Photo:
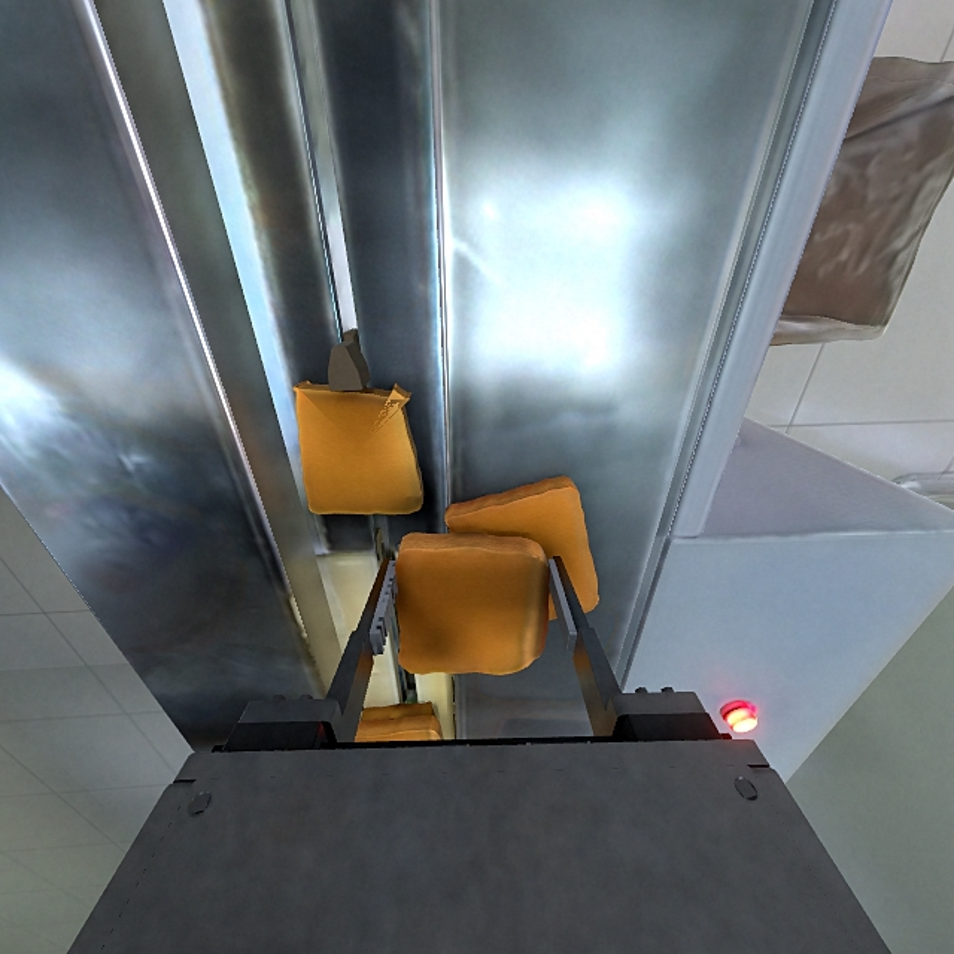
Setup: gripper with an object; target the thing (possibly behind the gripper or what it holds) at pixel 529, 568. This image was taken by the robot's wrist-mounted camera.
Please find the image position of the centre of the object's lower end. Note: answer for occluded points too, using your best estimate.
(472, 599)
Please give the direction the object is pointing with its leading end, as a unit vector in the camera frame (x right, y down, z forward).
[-0.02, -0.48, 0.88]
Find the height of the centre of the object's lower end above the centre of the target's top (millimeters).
5.0
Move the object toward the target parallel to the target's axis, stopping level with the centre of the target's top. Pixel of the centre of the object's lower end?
(472, 592)
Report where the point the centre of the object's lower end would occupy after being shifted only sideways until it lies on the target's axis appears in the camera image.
(531, 575)
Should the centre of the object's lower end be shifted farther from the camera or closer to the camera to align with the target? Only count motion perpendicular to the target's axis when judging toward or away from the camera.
closer
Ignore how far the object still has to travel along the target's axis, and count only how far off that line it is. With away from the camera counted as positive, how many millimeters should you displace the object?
-11.1 mm
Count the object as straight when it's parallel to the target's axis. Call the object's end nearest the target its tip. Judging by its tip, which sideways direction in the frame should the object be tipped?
Left
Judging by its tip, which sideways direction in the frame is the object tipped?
Right
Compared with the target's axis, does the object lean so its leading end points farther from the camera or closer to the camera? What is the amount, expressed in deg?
0.3 deg closer
